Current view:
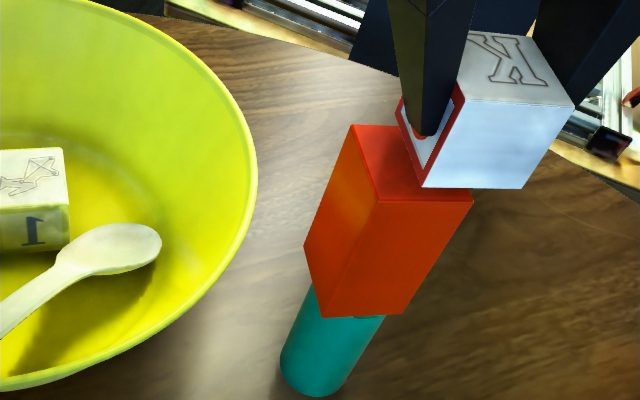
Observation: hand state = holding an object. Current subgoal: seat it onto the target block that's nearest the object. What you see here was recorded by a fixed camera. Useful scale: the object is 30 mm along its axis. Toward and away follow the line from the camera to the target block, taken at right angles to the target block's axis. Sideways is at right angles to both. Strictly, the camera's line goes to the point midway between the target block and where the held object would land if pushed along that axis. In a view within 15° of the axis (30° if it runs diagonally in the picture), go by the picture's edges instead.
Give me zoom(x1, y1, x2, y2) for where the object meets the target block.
zoom(280, 0, 640, 360)
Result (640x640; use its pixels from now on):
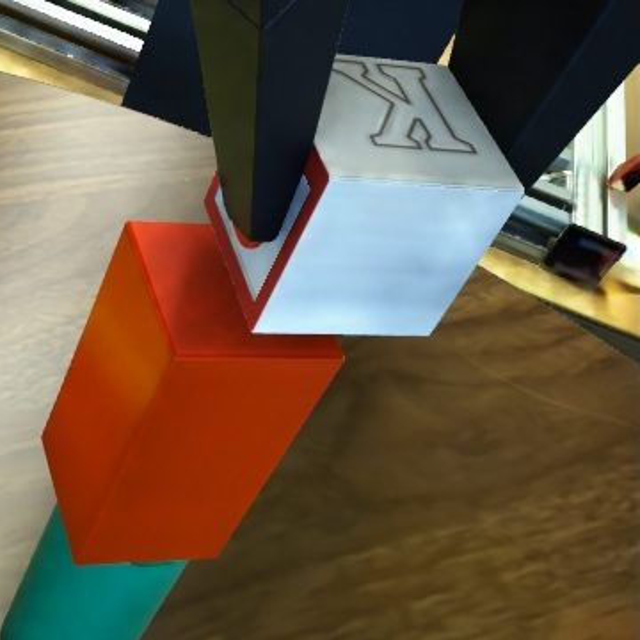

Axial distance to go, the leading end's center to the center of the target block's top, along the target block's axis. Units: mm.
5.3 mm

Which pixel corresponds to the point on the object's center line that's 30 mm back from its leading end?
[394, 116]

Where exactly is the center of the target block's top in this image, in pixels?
[235, 286]

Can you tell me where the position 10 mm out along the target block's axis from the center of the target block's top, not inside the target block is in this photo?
[258, 241]

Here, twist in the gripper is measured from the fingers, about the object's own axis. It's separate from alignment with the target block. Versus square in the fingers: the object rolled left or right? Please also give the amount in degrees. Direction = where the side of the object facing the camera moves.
Left, 1°

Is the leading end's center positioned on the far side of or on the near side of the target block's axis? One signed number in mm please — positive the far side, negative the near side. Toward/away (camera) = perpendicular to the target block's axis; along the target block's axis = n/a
+6.2

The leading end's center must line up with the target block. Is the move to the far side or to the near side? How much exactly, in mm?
Near side, 6.2 mm

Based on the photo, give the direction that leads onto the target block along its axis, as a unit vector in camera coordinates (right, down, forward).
[-0.25, 0.63, 0.73]

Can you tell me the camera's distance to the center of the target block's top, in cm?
19.3 cm

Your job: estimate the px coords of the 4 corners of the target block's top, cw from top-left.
[125, 216], [289, 222], [349, 359], [172, 359]

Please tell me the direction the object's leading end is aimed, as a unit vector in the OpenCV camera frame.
[-0.23, 0.65, 0.73]

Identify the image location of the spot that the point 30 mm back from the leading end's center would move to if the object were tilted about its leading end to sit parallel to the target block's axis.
[398, 120]

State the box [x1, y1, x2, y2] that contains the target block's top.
[125, 216, 349, 359]

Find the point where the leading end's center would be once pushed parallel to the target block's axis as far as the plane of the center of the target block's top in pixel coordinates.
[299, 291]

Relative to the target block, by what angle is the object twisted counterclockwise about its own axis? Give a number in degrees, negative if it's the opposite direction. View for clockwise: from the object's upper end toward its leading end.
-1

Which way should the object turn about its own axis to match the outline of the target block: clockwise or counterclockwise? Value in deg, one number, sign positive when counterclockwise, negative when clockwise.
+1

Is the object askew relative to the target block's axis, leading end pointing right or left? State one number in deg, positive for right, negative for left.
+1

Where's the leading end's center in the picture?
[312, 268]
